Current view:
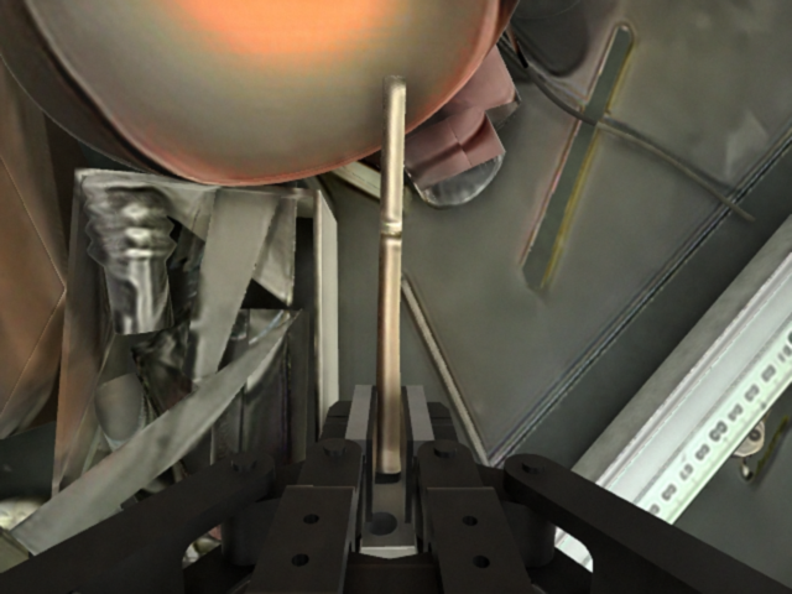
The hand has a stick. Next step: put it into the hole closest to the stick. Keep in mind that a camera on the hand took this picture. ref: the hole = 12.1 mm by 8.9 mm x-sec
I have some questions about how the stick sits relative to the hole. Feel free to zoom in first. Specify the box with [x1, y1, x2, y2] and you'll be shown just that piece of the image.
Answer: [330, 370, 470, 510]
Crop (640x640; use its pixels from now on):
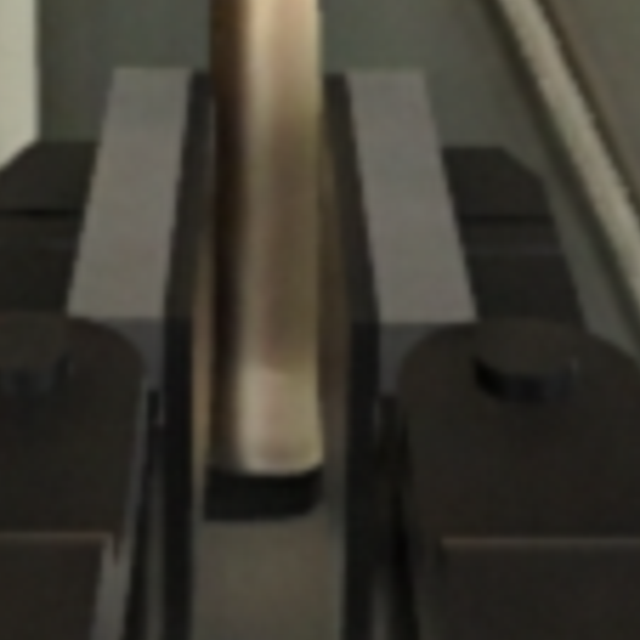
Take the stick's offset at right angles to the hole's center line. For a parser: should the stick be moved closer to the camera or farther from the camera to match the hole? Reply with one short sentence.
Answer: It should be moved closer to the camera.
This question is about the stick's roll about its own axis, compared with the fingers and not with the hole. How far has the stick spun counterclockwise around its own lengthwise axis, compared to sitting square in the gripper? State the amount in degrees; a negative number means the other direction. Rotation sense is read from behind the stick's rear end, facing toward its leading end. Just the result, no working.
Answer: 1
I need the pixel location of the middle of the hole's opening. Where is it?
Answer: (235, 478)
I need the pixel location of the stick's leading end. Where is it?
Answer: (263, 456)
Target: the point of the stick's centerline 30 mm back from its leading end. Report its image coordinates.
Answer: (269, 52)
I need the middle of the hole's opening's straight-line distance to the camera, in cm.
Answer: 16.5 cm
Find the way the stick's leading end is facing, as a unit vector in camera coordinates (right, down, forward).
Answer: [-0.02, 0.97, 0.24]
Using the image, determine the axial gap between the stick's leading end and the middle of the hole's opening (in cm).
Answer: 0.04 cm
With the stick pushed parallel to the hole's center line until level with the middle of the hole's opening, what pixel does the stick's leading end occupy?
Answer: (263, 460)
